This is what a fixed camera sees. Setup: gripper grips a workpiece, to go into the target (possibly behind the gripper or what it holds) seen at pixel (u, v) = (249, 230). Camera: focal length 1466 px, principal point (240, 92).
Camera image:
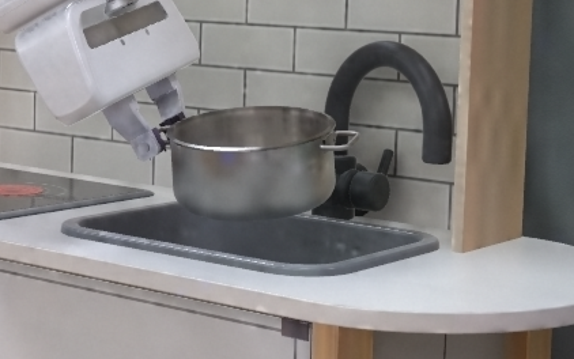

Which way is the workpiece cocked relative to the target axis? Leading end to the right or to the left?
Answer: Right

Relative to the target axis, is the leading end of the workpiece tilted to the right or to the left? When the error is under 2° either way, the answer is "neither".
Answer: Right

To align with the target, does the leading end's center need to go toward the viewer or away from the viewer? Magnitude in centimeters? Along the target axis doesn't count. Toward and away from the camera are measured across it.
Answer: Can't tell exactly from this view: somewhere between 0.8 cm toward and 1.5 cm away. I'd look again from closer, or from another side.

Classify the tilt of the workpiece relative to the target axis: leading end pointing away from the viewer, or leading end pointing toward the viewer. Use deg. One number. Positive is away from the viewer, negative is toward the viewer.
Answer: 9

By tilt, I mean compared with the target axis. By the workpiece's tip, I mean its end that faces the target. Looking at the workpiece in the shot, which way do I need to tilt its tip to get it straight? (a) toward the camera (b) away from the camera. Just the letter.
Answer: a

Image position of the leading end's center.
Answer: (255, 200)

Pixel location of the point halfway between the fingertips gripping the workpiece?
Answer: (169, 147)

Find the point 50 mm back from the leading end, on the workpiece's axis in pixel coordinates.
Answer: (251, 133)

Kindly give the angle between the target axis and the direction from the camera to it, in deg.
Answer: 80°

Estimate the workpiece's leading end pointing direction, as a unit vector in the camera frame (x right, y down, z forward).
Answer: [0.06, 0.97, 0.23]

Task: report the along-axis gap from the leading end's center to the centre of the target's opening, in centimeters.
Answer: 2.3 cm

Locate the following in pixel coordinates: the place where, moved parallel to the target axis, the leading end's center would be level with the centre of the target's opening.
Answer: (254, 231)
